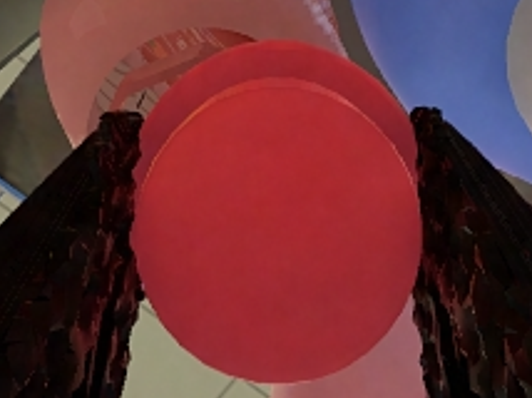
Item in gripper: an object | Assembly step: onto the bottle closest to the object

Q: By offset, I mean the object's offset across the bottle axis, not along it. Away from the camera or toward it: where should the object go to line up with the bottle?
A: Away from it

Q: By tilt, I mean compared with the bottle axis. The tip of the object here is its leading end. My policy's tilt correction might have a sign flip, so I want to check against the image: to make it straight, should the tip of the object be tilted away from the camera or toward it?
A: The tip should be tilted toward the camera.

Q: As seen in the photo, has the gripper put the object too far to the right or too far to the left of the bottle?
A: It has put it too far to the right.

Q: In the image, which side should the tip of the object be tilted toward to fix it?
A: Left

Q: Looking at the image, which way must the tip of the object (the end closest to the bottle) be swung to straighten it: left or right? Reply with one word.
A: left
